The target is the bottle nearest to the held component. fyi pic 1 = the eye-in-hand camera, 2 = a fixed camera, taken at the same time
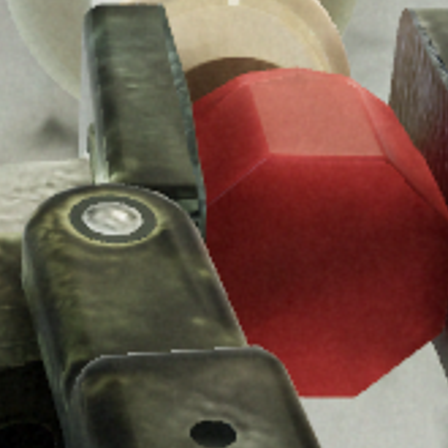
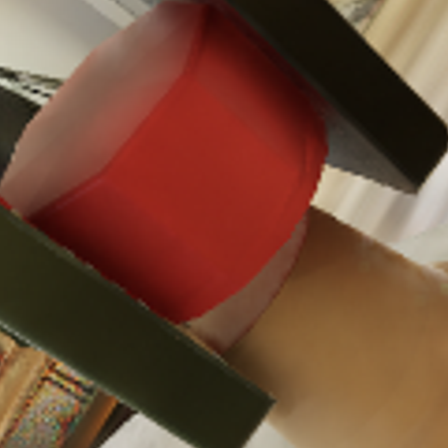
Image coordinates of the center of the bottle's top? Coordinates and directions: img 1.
(235, 151)
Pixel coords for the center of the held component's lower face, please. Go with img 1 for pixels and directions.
(283, 189)
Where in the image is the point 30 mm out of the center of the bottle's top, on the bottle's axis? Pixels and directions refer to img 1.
(270, 276)
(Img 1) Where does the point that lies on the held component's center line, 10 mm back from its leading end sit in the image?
(302, 250)
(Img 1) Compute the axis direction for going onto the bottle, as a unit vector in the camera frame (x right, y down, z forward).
[-0.02, -0.27, 0.96]
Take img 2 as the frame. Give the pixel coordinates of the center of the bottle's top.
(245, 277)
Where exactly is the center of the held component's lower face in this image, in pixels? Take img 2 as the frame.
(224, 209)
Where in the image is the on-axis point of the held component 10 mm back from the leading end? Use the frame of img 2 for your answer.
(142, 140)
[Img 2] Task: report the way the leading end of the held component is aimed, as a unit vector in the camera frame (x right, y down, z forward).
[0.61, 0.62, 0.49]
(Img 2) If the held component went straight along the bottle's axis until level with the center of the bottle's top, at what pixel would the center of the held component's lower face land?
(274, 244)
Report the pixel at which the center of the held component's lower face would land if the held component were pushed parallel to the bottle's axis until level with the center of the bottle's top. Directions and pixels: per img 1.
(276, 168)
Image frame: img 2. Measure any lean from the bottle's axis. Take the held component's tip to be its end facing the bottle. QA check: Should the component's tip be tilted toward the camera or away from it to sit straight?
The tip should be tilted 11° toward the camera.
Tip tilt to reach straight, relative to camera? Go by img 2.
11° toward the camera.
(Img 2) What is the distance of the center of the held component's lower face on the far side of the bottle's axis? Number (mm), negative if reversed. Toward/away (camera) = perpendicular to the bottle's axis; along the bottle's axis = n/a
-1
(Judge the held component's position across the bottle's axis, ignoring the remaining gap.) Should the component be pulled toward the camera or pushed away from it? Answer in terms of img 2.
pushed
